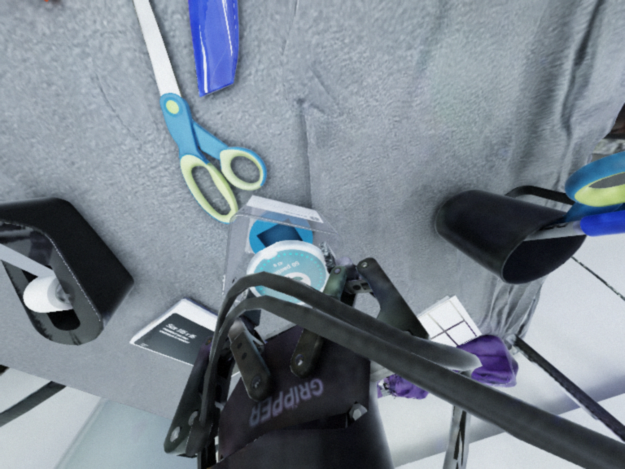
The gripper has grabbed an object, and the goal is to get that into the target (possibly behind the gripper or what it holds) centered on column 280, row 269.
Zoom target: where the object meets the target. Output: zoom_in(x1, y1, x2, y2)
zoom_in(190, 150, 420, 380)
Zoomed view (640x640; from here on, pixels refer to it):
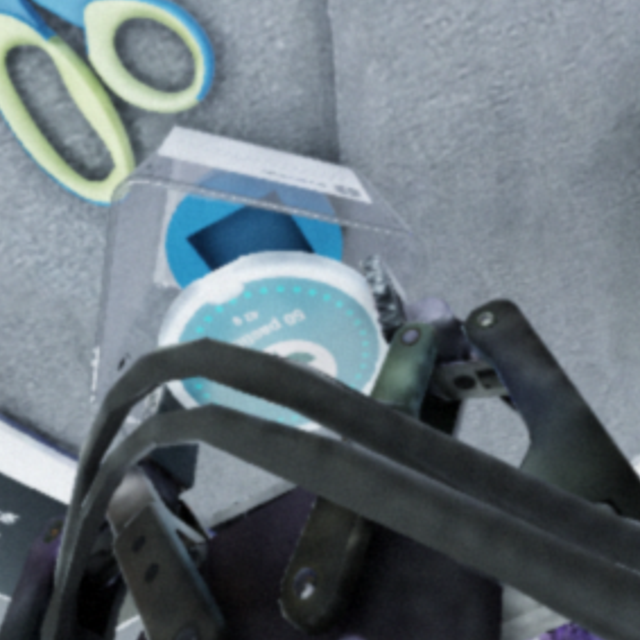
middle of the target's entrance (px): (251, 332)
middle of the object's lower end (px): (280, 348)
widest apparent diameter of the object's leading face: 234 px
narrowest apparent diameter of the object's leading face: 176 px
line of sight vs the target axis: 40 deg
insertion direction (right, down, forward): [-0.14, -0.49, 0.86]
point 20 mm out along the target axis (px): (250, 373)
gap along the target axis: 8.0 mm
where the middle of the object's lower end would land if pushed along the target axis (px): (279, 333)
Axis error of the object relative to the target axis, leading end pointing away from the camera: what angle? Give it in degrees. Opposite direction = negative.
0
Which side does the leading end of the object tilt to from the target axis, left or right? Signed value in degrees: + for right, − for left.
0
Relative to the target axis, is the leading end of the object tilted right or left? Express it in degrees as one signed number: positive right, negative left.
0
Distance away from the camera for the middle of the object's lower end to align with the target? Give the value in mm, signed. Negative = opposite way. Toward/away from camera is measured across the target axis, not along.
-1.0
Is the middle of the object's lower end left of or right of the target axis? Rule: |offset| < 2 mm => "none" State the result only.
right
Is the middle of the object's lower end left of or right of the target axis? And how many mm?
right, 9.5 mm
